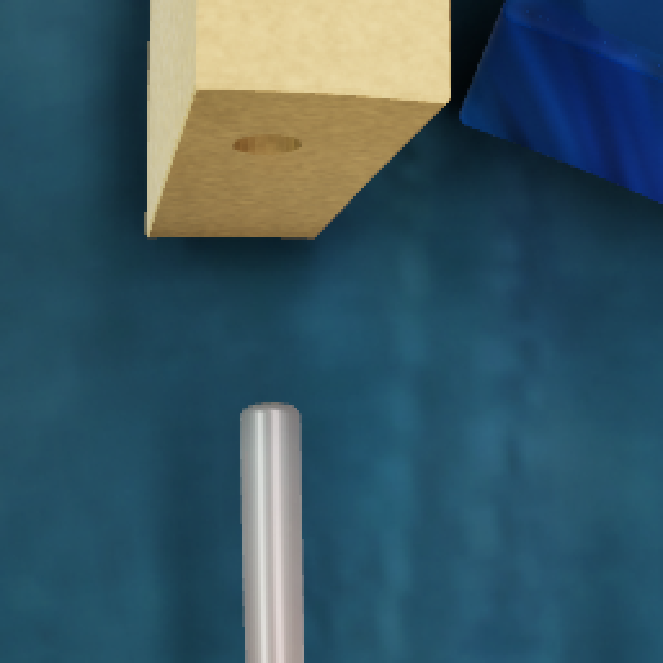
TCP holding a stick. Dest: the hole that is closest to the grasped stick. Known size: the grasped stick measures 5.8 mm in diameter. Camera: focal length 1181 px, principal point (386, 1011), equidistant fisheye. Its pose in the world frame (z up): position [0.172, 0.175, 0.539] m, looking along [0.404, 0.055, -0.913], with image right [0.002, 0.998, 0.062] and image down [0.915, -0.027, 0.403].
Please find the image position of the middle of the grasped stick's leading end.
(270, 407)
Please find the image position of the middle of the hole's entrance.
(267, 144)
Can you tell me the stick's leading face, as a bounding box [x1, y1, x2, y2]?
[240, 401, 300, 413]
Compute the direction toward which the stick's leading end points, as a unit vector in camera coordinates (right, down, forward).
[-0.02, -0.95, -0.30]
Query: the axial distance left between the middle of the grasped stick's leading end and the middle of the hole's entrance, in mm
27.5 mm
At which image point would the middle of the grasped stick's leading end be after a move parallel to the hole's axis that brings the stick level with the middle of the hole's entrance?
(269, 149)
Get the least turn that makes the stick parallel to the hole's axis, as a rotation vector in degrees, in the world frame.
[0, 7, 0]
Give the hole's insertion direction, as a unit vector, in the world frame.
[-1.00, 0.00, 0.00]
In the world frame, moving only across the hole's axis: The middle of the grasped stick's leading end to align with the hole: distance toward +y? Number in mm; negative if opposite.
-0.2
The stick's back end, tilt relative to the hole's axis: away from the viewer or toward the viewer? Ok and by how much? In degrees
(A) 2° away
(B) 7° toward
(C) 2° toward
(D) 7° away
B
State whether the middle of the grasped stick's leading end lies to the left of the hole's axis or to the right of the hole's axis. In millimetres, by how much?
Right, 0.2 mm
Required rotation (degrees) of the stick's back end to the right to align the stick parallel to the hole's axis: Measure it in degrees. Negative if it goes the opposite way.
0
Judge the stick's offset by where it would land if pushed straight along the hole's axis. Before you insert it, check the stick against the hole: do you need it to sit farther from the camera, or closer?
Closer
